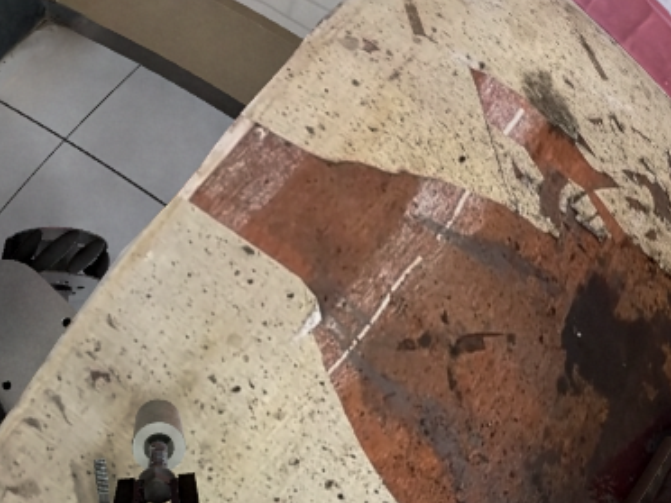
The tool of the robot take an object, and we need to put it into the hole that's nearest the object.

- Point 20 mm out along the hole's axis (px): (159, 463)
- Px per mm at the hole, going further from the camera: 2.2
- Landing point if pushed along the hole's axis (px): (158, 447)
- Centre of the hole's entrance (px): (158, 447)
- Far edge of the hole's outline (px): (159, 462)
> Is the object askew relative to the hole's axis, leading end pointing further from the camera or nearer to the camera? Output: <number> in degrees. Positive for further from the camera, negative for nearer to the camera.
-8
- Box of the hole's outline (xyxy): [143, 432, 174, 462]
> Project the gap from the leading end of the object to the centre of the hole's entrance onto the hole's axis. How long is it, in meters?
Can't tell exactly at this size: probably 0.0000 to 0.0120 m. A closer look would settle it.
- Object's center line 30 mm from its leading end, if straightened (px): (159, 473)
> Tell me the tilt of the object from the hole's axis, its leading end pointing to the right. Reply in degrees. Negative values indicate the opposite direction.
1
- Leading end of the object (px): (158, 449)
